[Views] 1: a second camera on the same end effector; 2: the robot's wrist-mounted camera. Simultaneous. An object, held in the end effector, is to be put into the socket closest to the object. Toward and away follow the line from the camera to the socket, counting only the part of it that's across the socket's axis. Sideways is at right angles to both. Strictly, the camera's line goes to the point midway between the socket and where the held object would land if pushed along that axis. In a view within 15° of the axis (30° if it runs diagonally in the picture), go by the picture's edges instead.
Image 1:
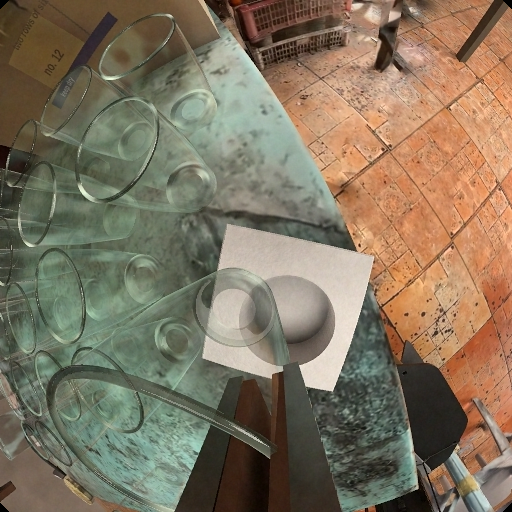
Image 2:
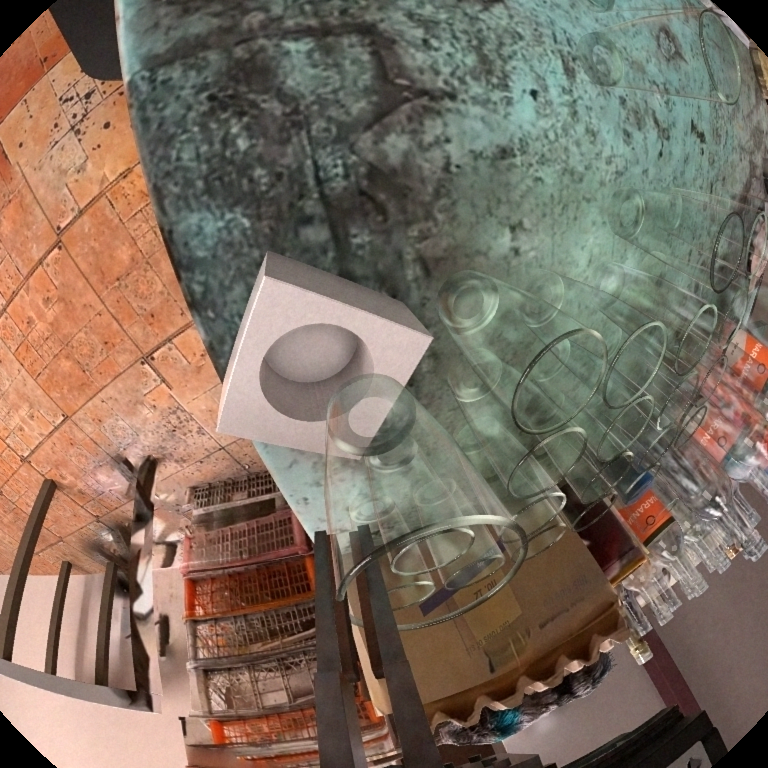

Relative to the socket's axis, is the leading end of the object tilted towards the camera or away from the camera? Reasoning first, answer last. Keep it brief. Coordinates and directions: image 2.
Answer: Leading end at (369, 412)
50 mm back along its center line: (393, 472)
If it were straight, that would be at (398, 484)
The difference has a component of 11.6 px towards the camera
At about 1.41 px/mm, that's 11.6 / 1.41 = 8.2 mm
Its back end leans asin(8.2 / 50) = 9° that way, so its leading end points away from the camera
Answer: away
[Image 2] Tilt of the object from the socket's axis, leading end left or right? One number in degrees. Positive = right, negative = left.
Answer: 1
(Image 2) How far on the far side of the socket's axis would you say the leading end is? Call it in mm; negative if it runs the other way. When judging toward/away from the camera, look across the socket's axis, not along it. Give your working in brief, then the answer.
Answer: Image 2: leading end at (369, 412), socket at (317, 376)
Image 1: leading end at (235, 305), socket at (286, 323)
Let g be the gap along the axis, d the offset away from image 2's camera, and s the offset to the right in image 2
s ≈ 20.1 mm
In image 2 it looks 24.2 mm out along the axis: 0.56 g + 0.83 d - 0.08 s = 24.2
In image 1 it looks -4.3 mm out along the axis: 0.31 g - 0.78 d + 0.55 s = -4.3
Solving: g = 10.6 mm, d = 23.9 mm
Answer: 23.9
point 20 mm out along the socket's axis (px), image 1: (284, 335)
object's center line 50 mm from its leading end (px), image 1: (213, 351)
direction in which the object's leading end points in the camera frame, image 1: [0.10, -0.18, 0.98]
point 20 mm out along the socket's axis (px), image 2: (322, 400)
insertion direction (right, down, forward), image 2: [-0.28, -0.56, 0.78]
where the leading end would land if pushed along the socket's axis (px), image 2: (364, 400)
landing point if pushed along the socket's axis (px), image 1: (240, 301)
